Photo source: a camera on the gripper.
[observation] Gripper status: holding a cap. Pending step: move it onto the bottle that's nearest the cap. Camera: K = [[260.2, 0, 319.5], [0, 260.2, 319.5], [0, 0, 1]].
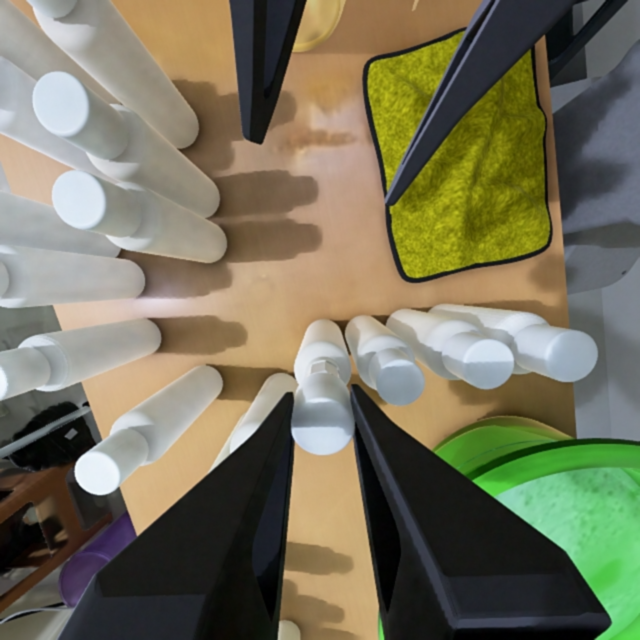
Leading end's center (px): [322, 397]
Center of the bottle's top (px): [322, 388]
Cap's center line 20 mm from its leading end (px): [322, 424]
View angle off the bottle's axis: 23°
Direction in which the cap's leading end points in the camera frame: [0.00, -0.23, 0.97]
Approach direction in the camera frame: [0.02, -0.15, 0.99]
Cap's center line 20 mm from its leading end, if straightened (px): [321, 420]
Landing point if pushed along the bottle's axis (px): [322, 385]
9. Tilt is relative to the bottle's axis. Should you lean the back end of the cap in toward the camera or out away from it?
toward
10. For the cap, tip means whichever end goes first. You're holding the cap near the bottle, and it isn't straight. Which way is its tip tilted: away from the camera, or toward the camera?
toward
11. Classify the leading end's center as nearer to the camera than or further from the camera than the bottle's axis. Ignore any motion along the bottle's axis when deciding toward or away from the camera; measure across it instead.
Nearer
